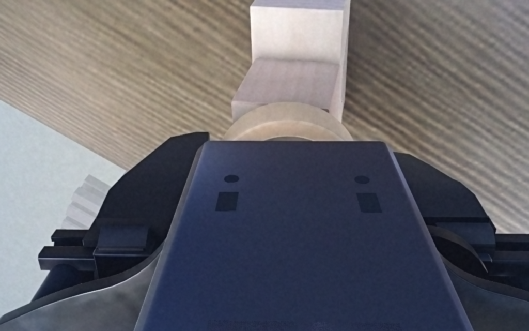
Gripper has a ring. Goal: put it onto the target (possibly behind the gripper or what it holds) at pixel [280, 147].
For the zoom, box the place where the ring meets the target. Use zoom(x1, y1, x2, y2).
zoom(140, 40, 390, 290)
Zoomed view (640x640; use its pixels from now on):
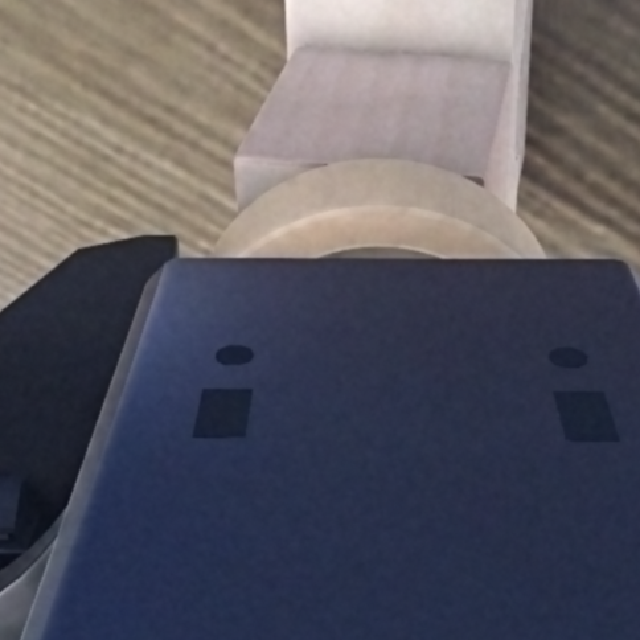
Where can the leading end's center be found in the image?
(375, 333)
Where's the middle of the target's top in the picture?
(358, 274)
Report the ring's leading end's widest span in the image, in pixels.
369 px
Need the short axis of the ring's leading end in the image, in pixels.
329 px
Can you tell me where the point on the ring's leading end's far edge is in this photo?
(328, 484)
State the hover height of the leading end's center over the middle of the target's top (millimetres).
7 mm
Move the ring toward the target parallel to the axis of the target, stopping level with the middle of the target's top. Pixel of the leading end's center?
(386, 297)
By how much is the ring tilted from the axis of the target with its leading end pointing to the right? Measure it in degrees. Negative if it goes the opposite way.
-8
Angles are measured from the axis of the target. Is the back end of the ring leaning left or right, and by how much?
Right, 8°
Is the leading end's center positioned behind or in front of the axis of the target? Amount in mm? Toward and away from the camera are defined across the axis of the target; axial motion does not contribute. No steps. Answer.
behind, 2 mm
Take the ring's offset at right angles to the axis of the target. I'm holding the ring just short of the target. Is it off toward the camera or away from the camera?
It's off away from the camera.
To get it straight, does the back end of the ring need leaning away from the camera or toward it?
Away from the camera
